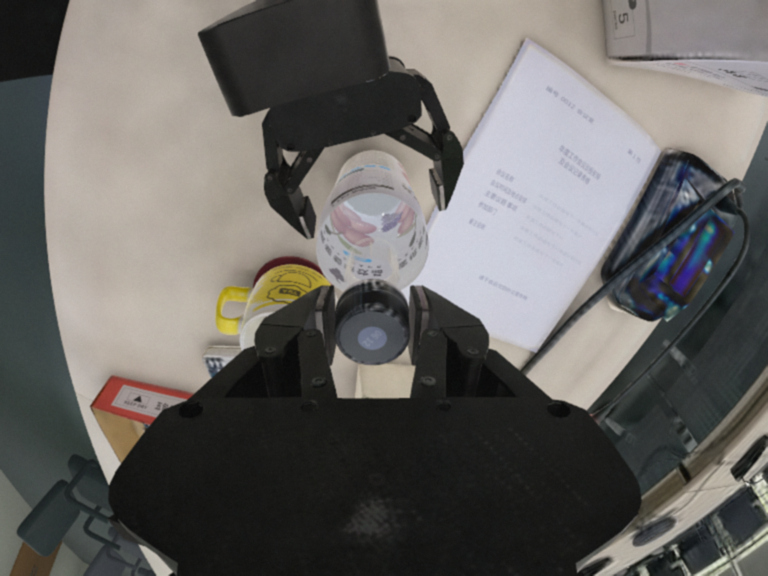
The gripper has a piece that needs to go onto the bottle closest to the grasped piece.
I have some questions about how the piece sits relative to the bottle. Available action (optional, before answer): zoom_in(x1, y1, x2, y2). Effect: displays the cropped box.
zoom_in(300, 220, 460, 380)
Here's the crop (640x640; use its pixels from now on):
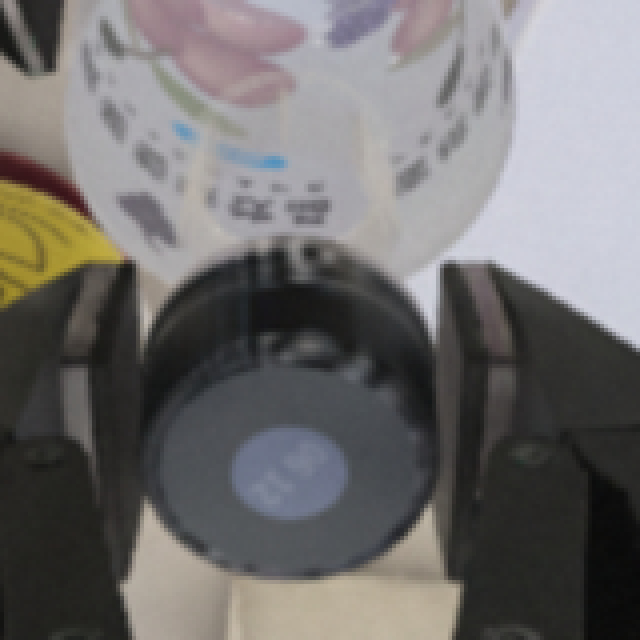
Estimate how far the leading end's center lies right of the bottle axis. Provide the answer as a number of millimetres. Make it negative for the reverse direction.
-0.1
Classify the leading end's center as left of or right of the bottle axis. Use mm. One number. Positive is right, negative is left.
-0.1
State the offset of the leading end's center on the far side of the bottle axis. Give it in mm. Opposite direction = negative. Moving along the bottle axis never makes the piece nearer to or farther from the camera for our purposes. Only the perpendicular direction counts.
5.1
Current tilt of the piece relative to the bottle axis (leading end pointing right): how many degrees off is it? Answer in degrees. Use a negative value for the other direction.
0
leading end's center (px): [288, 361]
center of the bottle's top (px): [288, 242]
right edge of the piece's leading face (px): [433, 360]
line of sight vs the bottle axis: 29 deg
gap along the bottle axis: 17.5 mm
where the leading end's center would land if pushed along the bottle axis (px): [287, 280]
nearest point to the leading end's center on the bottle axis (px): [289, 321]
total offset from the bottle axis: 5.1 mm
